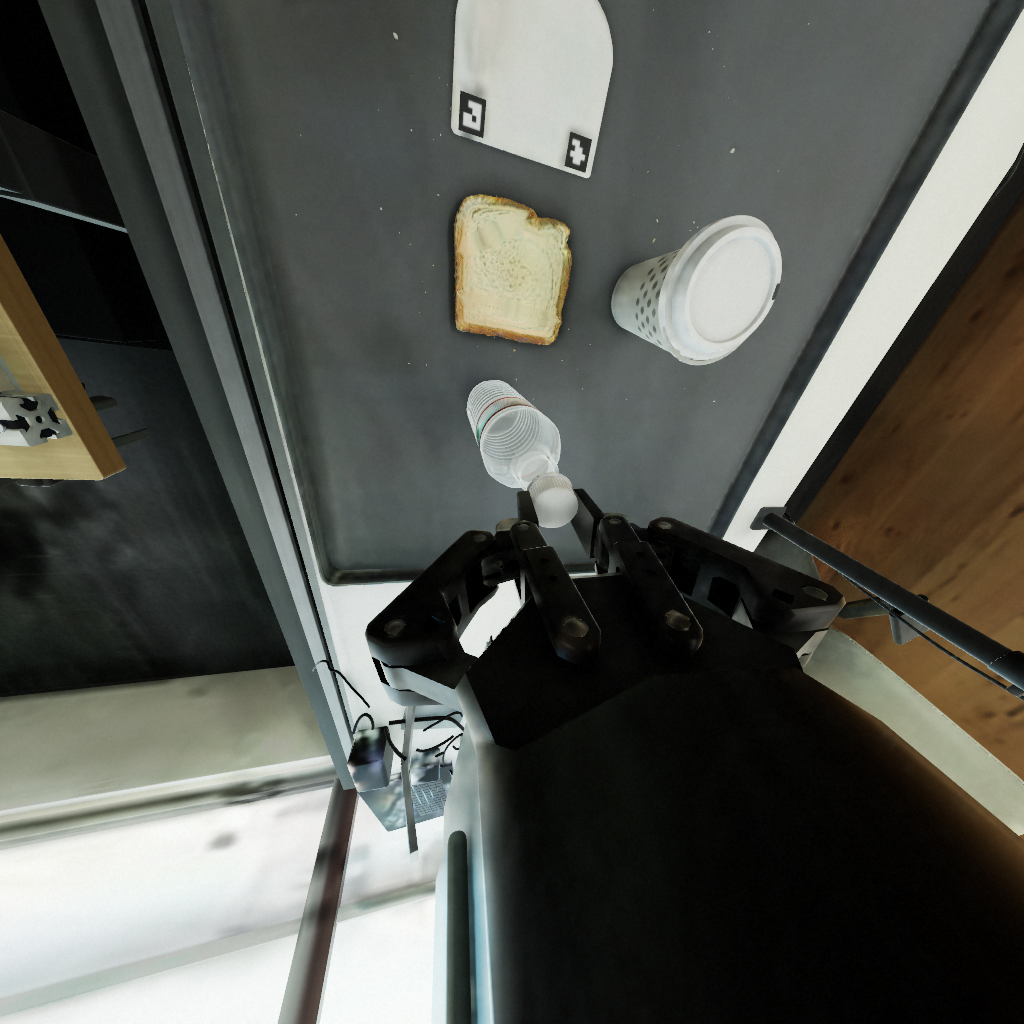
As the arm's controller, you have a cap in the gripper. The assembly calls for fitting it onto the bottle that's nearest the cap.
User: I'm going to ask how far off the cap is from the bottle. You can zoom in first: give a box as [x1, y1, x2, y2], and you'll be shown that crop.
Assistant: [500, 430, 600, 530]
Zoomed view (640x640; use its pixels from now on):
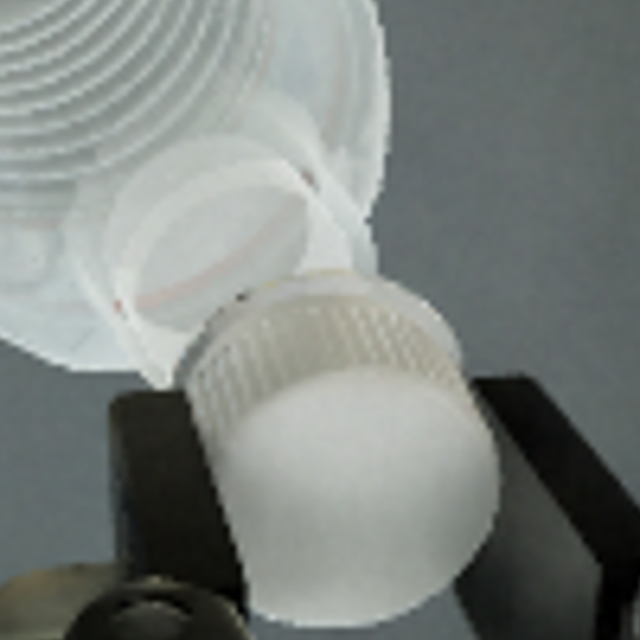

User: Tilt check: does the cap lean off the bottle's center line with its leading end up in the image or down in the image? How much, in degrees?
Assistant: Up, 2 deg

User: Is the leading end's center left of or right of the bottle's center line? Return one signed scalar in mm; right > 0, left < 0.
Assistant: +0.3

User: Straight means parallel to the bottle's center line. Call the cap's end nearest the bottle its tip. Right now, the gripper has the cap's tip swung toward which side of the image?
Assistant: Right

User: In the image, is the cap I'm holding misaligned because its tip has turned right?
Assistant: Yes

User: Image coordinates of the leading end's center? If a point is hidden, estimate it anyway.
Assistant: (312, 407)

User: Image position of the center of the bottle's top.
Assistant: (244, 293)

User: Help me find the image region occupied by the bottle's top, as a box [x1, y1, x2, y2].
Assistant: [132, 185, 353, 394]

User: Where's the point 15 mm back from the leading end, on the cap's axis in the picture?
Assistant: (347, 500)

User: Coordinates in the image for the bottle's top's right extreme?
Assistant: (354, 283)

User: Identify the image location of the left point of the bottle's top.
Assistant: (132, 302)

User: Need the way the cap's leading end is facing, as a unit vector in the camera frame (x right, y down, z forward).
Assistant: [-0.09, -0.56, 0.83]

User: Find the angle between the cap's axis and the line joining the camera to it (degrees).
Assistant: 33 deg

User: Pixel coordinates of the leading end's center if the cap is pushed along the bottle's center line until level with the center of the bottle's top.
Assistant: (246, 304)
